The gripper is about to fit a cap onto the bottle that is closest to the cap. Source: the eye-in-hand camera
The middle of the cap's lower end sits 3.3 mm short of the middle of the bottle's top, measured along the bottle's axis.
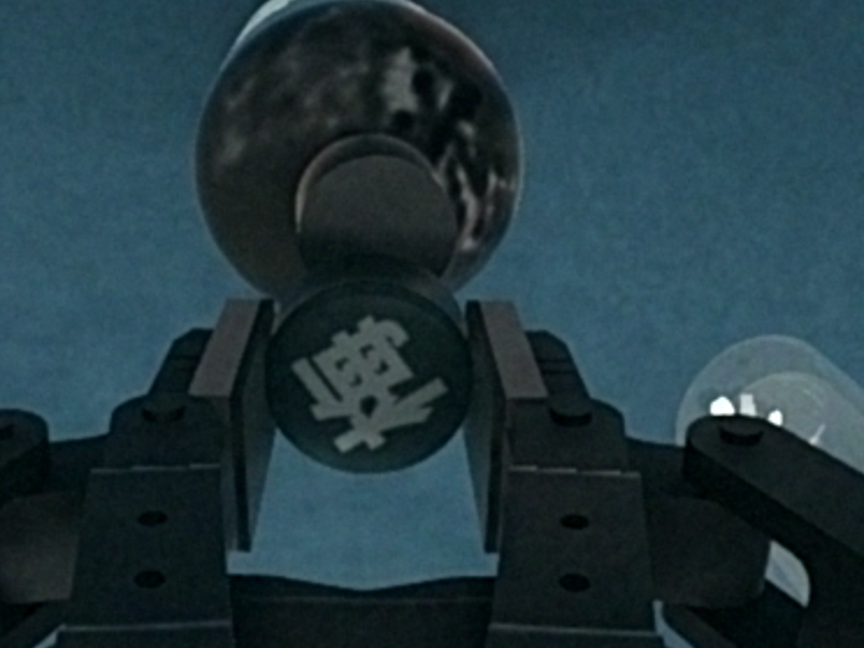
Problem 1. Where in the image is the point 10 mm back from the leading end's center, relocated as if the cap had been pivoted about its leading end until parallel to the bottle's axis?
(374, 370)
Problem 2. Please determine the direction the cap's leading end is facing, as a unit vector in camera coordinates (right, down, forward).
[0.00, -0.25, 0.97]
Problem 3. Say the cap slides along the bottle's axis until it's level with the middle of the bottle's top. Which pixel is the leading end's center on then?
(368, 337)
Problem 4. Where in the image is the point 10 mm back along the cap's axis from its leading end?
(368, 372)
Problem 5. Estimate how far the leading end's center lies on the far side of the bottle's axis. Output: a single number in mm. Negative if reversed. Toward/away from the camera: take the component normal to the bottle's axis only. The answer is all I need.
16
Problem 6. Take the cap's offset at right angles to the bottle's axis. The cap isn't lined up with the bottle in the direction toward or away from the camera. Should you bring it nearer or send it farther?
Nearer
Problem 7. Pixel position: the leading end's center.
(369, 345)
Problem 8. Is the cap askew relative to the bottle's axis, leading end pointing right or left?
right
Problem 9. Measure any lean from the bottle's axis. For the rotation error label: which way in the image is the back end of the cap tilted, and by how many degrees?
Left, 4.8°
